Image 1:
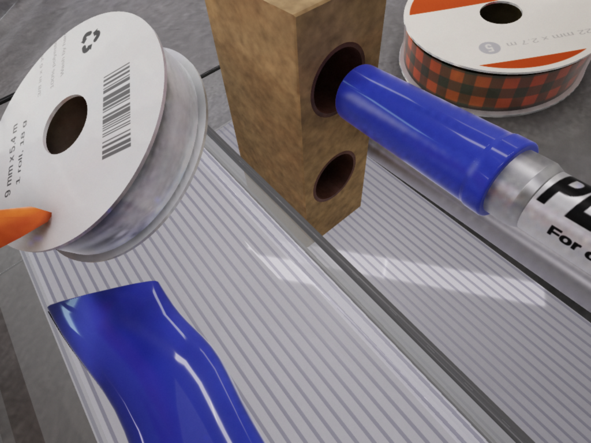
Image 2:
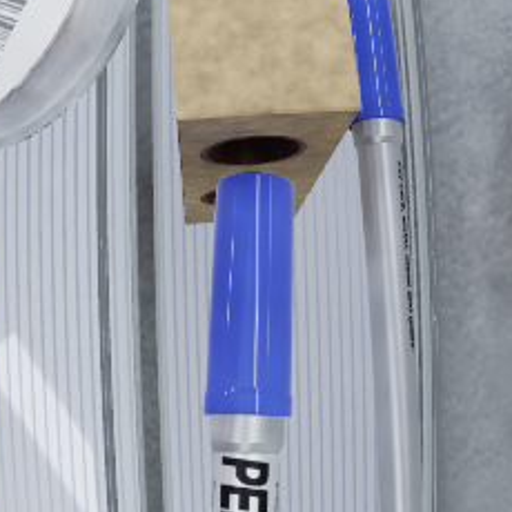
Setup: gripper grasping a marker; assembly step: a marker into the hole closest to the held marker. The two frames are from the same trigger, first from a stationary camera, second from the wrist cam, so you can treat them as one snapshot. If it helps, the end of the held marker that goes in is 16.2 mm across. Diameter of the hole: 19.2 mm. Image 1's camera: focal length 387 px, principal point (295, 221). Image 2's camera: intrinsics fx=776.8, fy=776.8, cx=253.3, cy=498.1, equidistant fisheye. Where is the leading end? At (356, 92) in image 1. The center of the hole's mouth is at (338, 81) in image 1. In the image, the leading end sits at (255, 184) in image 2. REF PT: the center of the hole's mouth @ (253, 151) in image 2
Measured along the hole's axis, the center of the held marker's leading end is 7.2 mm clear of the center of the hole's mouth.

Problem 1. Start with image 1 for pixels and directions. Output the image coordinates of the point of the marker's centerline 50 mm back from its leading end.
(521, 189)
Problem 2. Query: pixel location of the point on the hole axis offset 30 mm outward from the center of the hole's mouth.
(425, 131)
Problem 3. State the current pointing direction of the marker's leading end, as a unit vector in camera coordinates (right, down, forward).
[-0.55, -0.58, 0.60]
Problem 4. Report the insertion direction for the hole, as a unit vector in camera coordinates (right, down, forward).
[-0.66, -0.58, 0.48]
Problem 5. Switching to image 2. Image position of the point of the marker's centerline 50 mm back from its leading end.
(247, 431)
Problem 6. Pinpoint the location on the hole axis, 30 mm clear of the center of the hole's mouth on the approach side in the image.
(266, 295)
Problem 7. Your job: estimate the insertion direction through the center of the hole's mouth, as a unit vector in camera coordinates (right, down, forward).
[-0.09, -0.98, -0.16]
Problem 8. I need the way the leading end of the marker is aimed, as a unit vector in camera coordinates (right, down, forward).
[0.03, -1.00, -0.05]
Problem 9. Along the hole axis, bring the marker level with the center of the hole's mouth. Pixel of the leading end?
(252, 151)
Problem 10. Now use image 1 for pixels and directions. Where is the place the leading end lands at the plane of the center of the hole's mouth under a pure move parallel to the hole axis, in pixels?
(338, 81)
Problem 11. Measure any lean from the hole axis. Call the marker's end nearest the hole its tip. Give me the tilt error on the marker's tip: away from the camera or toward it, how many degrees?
Away from the camera, 9.2°
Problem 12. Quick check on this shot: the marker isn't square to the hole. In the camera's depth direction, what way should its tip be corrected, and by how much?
Toward the camera, 9.2°
